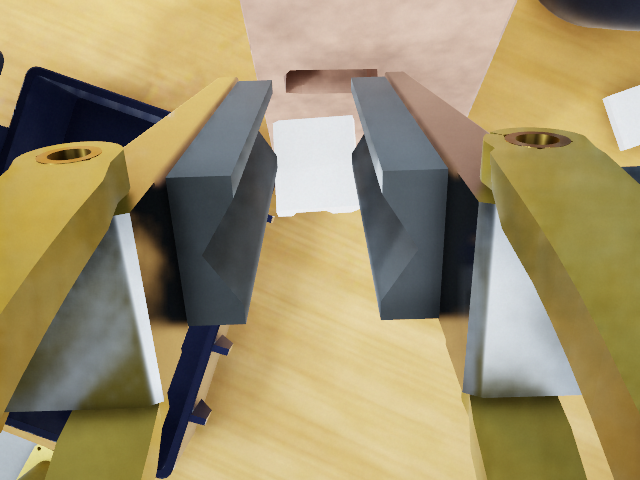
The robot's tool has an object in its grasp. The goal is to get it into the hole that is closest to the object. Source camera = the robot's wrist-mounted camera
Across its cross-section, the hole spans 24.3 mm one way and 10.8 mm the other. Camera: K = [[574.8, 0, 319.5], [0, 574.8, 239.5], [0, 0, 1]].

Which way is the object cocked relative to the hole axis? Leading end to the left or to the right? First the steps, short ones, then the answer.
Leading end at x=313, y=123
20 mm back along its center line: x=318, y=203
If it were straight, that would be at x=313, y=199
The difference has a component of 4.6 px to the right
At about 4.3 px/mm, that's 4.6 / 4.3 = 1.1 mm
Its back end leans asin(1.1 / 20) = 3° that way, so its leading end points to the left
Final answer: Left

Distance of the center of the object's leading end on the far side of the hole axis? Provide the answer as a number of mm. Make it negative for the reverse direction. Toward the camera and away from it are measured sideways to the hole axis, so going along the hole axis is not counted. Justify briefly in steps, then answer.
Leading end at x=313, y=123, hole at x=331, y=81
Gap along the axis ≈ 15.2 mm
Pushed straight in, it lands at x=313, y=69
Its miss has a component of 12.9 px nearer to the camera
Scale that way ≈ 2.3 px/mm
Offset = 12.9 / 2.3 = 5.6 mm
Final answer: -5.6

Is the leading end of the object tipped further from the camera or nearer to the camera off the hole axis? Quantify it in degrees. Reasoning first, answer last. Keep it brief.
If it were straight, the object would be seen about 60° from end-on
It's seen about 67° from end-on
Its back end leans 67 - 60 = 7° further from the camera, so its leading end points nearer to the camera
Final answer: Nearer, 7°
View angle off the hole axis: 56°
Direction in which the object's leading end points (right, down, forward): [-0.06, -0.98, 0.20]
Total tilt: 7°
